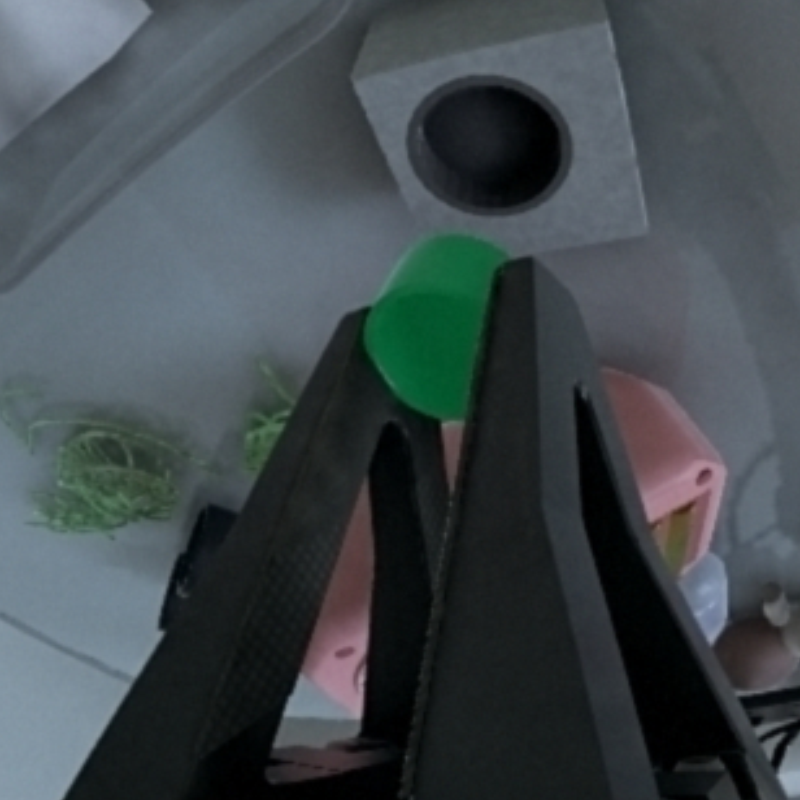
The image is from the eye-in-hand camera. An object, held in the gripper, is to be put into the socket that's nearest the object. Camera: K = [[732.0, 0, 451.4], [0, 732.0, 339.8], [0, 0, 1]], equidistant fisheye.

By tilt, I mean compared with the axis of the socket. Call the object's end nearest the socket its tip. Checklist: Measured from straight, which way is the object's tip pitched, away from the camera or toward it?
The tip is pitched 10.0° away from the camera.
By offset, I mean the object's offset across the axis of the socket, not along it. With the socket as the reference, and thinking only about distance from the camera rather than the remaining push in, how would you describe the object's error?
Further from the camera than the target
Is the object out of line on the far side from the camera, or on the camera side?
On the far side from the camera, 6.0 mm.
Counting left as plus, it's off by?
1.8 mm
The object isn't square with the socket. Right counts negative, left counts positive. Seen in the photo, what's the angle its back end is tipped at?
11.3°
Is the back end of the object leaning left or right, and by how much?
Left, 11.3°
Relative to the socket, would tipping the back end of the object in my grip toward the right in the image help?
Yes
